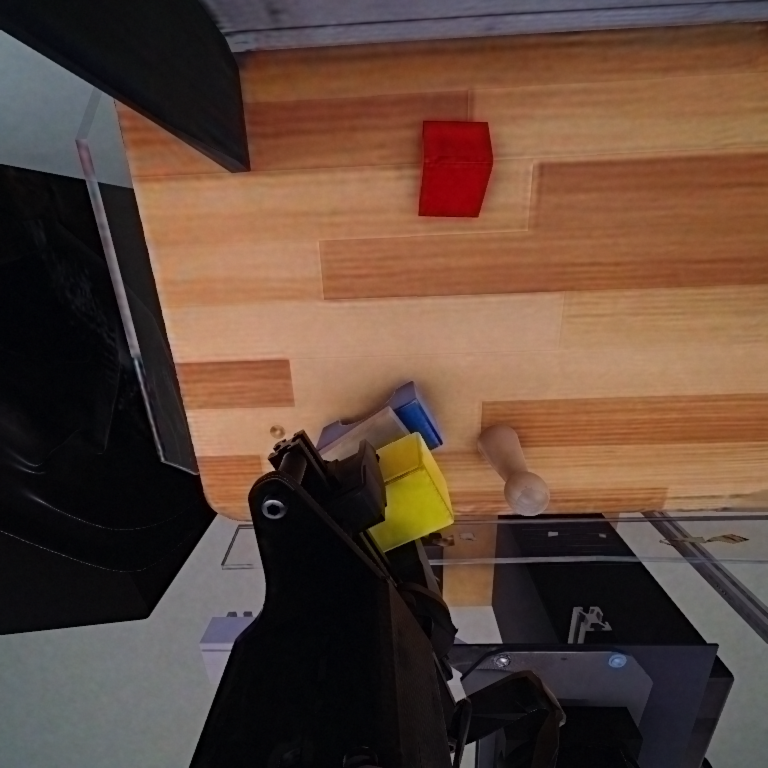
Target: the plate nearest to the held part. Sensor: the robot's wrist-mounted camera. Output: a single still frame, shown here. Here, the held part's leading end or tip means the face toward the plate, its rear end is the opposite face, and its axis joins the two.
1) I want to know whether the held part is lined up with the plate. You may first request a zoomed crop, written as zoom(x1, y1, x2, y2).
zoom(270, 360, 480, 570)
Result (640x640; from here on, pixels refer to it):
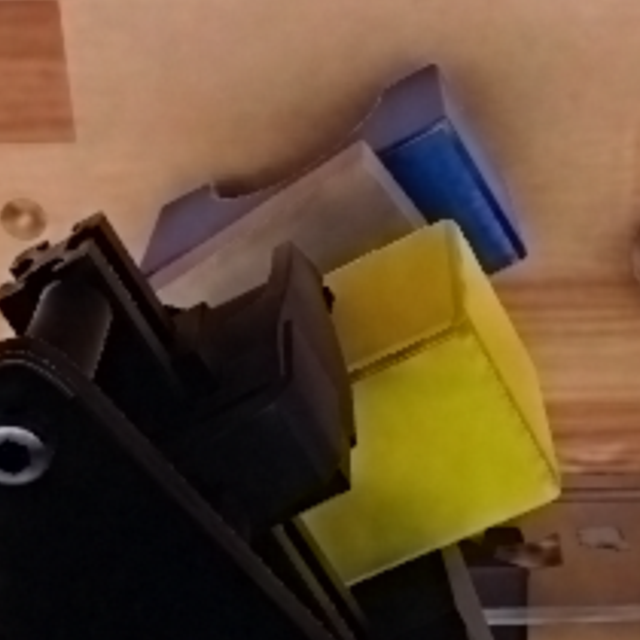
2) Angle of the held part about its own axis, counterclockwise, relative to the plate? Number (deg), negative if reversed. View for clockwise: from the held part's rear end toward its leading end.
-8
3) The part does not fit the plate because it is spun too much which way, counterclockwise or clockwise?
clockwise
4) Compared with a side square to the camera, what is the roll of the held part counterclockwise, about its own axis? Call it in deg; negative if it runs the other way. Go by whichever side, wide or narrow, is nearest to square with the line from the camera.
33
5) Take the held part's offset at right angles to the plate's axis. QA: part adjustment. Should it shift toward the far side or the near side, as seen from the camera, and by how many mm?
Far side, 3.5 mm
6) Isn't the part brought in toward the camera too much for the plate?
Yes
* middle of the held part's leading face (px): (308, 377)
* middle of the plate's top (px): (326, 331)
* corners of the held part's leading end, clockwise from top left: (82, 385), (451, 211), (537, 368), (179, 526)
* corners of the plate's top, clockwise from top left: (133, 307), (362, 156), (518, 356), (295, 489)
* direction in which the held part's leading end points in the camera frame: [0.02, -0.30, 0.95]
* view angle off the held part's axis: 33 deg
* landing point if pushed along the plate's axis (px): (314, 312)
